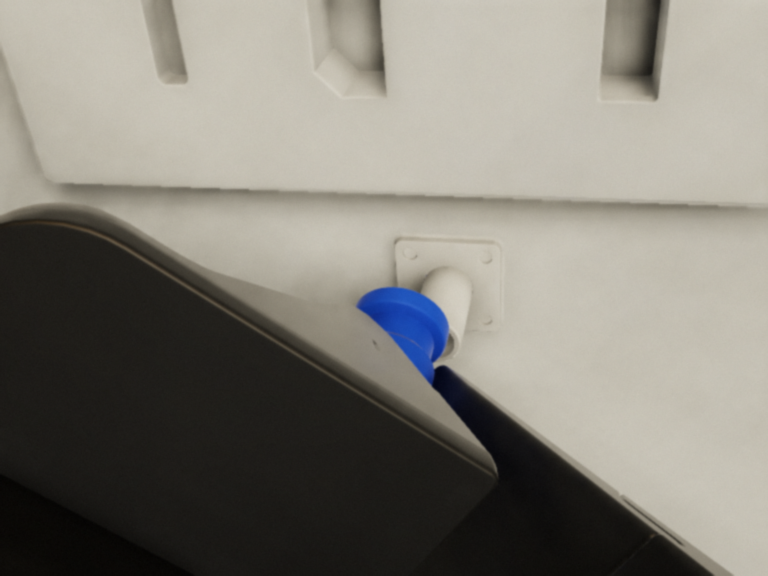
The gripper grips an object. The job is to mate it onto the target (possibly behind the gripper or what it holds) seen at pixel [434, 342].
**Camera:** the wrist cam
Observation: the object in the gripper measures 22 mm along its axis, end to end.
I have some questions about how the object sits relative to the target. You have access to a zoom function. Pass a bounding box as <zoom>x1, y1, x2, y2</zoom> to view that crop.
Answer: <zoom>270, 190, 460, 380</zoom>
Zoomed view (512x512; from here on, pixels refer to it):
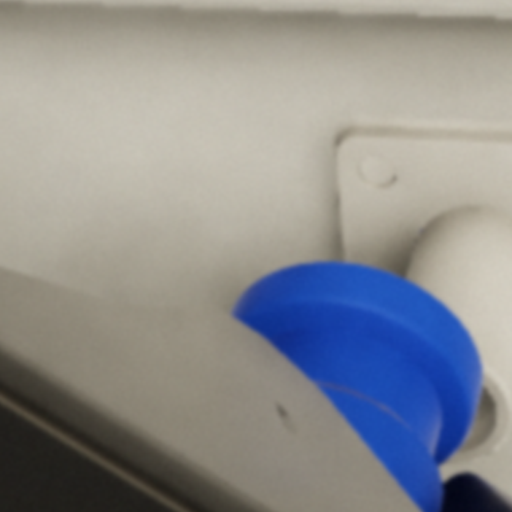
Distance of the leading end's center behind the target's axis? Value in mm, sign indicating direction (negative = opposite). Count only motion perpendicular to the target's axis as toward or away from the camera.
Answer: -4
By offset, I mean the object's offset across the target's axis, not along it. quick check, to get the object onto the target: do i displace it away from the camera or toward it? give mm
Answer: away from the camera, 4 mm
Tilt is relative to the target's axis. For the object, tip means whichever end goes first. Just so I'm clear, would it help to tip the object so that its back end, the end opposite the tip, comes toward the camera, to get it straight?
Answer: Yes
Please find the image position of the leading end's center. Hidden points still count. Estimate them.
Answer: [354, 354]
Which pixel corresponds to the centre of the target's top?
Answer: [442, 410]
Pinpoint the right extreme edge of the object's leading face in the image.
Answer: [481, 390]
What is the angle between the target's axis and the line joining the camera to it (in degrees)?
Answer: 38.8
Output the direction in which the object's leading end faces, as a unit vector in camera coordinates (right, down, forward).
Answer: [0.23, -0.66, 0.71]
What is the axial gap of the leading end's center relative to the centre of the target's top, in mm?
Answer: 2
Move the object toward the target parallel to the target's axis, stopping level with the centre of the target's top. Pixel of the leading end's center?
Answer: [361, 332]
